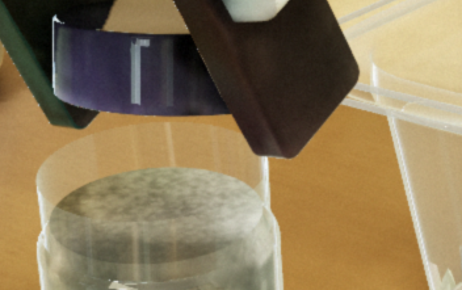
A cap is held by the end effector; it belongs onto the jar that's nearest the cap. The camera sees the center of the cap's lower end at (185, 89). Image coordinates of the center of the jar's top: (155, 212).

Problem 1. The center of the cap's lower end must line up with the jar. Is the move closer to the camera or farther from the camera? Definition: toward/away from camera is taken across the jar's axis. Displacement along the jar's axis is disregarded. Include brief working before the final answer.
Bottom at (185, 89), jar at (155, 212)
Gap along the axis ≈ 19.2 mm
Pushed straight on, it lands at (192, 190)
Its miss has a component of 19.3 px farther from the camera
Scale that way ≈ 2.54 px/mm
Offset = 19.3 / 2.54 = 7.6 mm
Final answer: closer

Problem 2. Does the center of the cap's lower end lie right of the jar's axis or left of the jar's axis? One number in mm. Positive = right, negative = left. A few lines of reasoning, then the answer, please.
Bottom at (185, 89), jar at (155, 212)
Gap along the axis ≈ 19.2 mm
Pushed straight on, it lands at (192, 190)
Its miss has a component of 38.9 px right
Scale that way ≈ 5.8 px/mm
Offset = 38.9 / 5.8 = 6.7 mm
Final answer: 6.7

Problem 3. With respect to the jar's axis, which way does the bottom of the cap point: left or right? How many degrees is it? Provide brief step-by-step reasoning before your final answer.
Bottom at (185, 89)
10 mm back along its center line: (184, 30)
If it were straight, that would be at (181, 33)
The difference has a component of 4.2 px right
At about 6.01 px/mm, that's 4.2 / 6.01 = 0.7 mm
Its tail end leans asin(0.7 / 10) = 4° that way, so its bottom points left
Final answer: left, 4°

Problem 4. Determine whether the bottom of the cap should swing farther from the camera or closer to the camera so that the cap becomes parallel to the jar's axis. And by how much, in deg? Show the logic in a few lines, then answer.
If it were straight, the cap would be seen about 68° from end-on
It's seen about 79° from end-on
Its tail end leans 79 - 68 = 11° farther from the camera, so its bottom points closer to the camera
Final answer: farther, 11°
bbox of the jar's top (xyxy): [49, 167, 261, 263]
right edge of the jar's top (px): (263, 204)
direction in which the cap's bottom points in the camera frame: [0.03, 0.96, 0.29]
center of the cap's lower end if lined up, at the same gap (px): (146, 109)
